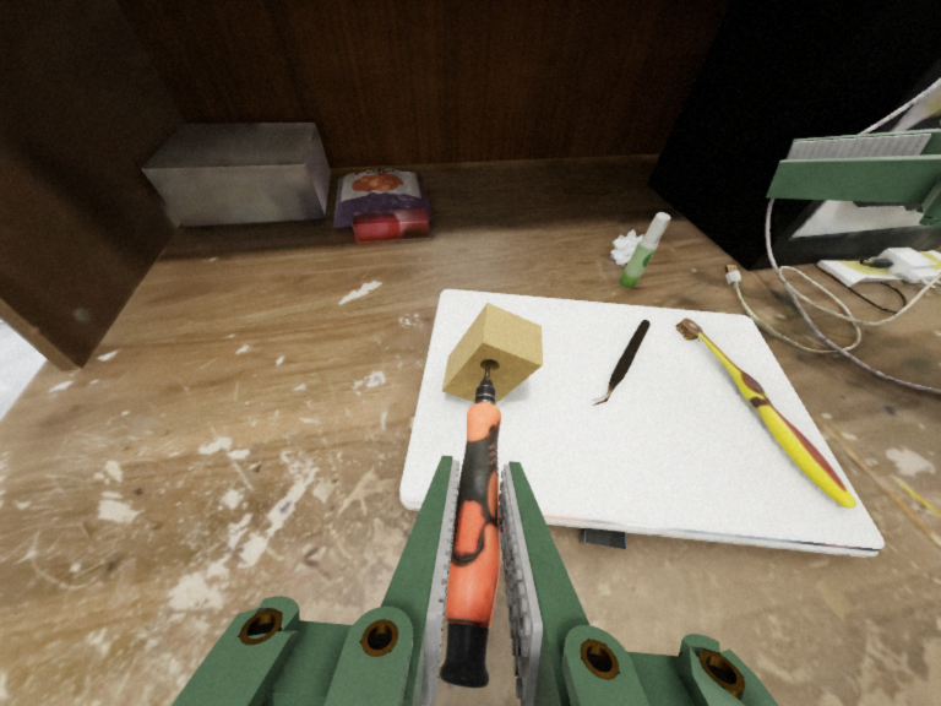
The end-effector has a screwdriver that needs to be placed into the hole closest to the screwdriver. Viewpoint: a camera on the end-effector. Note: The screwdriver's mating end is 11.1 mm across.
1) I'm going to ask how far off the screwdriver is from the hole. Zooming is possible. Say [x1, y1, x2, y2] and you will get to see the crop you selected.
[420, 310, 550, 440]
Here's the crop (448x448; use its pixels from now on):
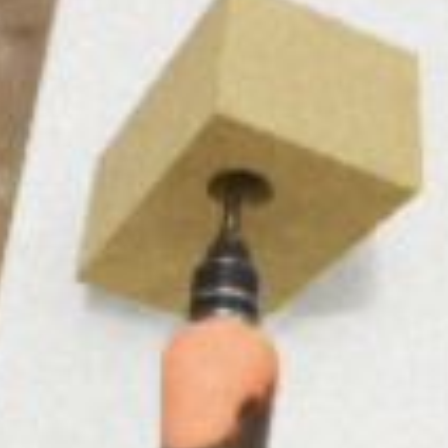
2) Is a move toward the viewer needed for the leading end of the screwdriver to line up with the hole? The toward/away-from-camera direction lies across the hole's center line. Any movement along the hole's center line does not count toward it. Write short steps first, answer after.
Leading end at (233, 190), hole at (240, 190)
Gap along the axis ≈ 3.4 mm
Pushed straight in, it lands at (235, 175)
Its miss has a component of 14.6 px toward the viewer
Scale that way ≈ 3.38 px/mm
Offset = 14.6 / 3.38 = 4.3 mm
Answer: no
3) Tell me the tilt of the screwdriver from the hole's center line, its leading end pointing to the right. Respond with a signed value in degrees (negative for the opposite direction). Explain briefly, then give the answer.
Leading end at (233, 190)
30 mm back along its center line: (221, 342)
If it were straight, that would be at (218, 349)
The difference has a component of 3.3 px to the right
At about 6.58 px/mm, that's 3.3 / 6.58 = 0.5 mm
Its back end leans asin(0.5 / 30) = 1° that way, so its leading end points to the left
Answer: -1
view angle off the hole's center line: 54°
